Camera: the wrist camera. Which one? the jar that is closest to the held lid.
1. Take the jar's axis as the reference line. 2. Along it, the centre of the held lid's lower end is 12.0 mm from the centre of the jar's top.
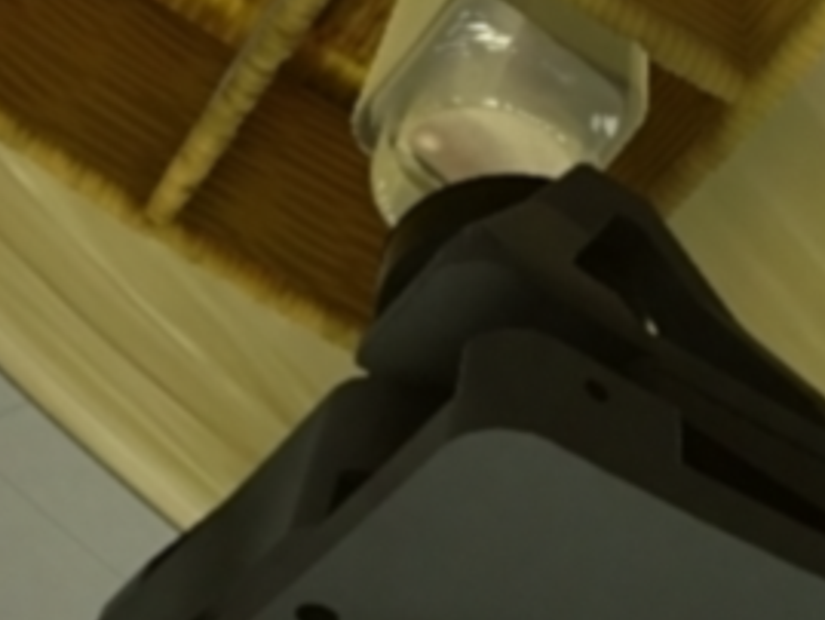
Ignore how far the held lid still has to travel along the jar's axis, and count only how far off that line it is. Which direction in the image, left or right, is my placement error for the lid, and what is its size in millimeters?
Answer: Right, 7.7 mm
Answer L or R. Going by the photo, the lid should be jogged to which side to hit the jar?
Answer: L
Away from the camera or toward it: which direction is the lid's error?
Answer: Away from the camera.
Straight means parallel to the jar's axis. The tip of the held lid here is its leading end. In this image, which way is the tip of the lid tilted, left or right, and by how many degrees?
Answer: Left, 4 degrees
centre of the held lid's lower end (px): x=514, y=277
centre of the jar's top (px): x=481, y=190
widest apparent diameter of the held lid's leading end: 269 px
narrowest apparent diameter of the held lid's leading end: 199 px
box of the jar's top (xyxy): [370, 96, 594, 275]
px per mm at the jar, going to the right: 6.0
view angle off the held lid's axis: 41°
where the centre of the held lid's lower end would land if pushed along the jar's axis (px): x=521, y=232
